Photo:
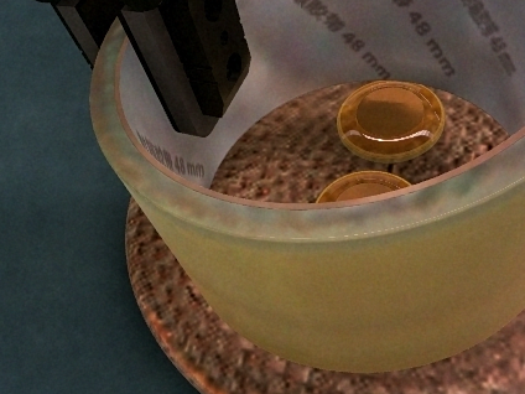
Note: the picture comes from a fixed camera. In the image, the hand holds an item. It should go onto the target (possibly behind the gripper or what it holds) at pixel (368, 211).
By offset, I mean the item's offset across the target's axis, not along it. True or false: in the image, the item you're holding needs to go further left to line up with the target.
False
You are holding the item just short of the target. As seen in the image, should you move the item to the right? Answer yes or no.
Yes
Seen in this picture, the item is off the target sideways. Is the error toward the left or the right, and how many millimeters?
Toward the left, 3.1 mm
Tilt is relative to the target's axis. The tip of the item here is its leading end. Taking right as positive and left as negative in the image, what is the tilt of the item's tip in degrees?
2.7°
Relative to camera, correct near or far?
Far
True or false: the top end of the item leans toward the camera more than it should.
False
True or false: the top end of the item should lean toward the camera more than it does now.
True
